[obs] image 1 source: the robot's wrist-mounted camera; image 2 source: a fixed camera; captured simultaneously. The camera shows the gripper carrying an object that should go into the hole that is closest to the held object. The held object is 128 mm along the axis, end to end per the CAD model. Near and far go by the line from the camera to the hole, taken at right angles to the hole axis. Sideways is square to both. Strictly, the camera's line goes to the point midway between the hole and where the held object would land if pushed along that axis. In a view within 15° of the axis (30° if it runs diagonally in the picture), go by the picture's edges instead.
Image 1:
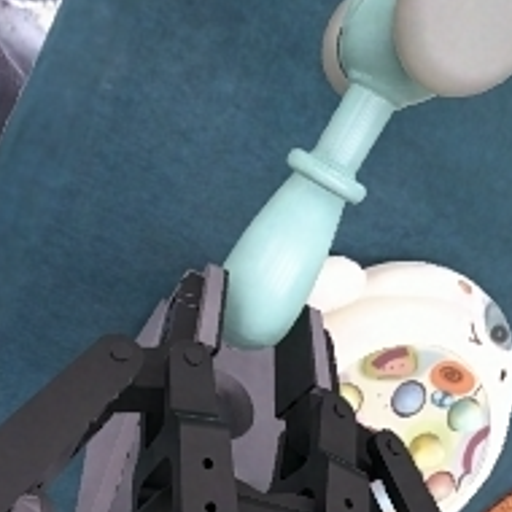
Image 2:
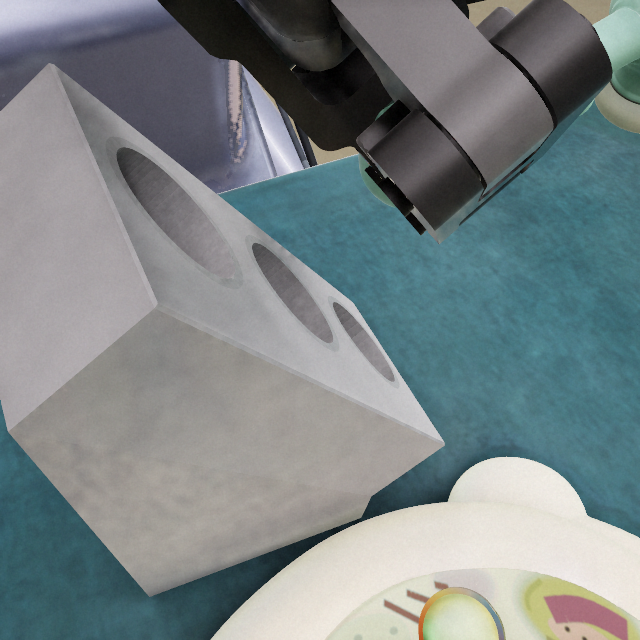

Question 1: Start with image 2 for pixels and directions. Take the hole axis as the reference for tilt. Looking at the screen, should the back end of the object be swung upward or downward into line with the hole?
upward
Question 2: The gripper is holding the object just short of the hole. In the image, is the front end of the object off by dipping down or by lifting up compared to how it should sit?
up
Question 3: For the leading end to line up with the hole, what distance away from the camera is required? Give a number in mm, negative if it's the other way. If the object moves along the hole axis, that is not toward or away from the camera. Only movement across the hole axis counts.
-7.5
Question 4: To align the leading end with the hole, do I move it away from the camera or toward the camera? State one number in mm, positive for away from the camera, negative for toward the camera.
-7.5
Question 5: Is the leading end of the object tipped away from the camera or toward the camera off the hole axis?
Toward
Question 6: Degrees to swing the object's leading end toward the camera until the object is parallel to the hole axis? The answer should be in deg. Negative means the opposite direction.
-17
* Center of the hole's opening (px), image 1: (219, 401)
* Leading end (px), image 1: (230, 343)
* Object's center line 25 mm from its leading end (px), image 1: (263, 286)
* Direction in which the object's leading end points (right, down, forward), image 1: [-0.47, 0.81, 0.36]
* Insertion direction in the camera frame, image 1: [-0.49, 0.60, 0.64]
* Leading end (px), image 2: (365, 182)
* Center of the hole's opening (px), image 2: (293, 292)
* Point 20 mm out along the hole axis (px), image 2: (349, 247)
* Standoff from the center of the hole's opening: 34.0 mm
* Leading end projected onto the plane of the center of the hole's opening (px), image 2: (272, 258)
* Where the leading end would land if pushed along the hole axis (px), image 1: (191, 390)
